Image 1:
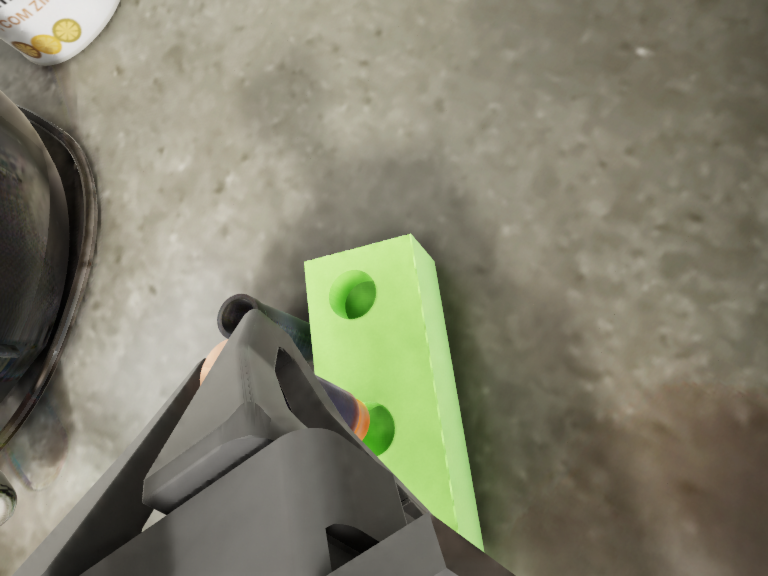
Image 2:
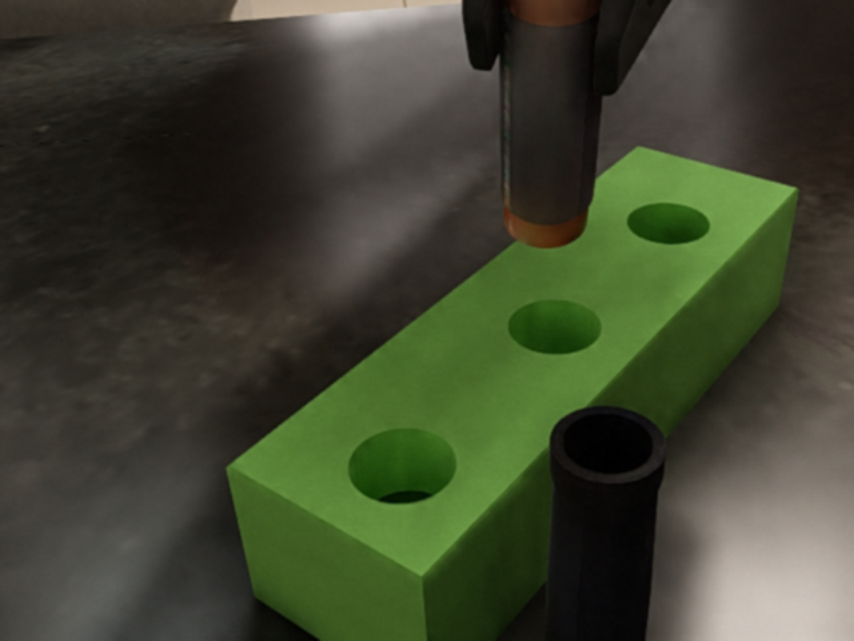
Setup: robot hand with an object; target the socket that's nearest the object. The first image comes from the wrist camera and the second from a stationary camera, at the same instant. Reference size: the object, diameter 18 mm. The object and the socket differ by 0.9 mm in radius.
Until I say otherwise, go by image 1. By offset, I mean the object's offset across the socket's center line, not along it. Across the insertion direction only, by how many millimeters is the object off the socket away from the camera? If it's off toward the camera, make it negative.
-2.4 mm
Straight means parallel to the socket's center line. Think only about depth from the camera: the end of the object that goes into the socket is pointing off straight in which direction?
Toward the camera
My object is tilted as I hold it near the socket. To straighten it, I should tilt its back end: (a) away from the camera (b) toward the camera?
b
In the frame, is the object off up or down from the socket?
up
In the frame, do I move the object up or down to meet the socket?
down
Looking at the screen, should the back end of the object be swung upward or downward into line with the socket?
downward
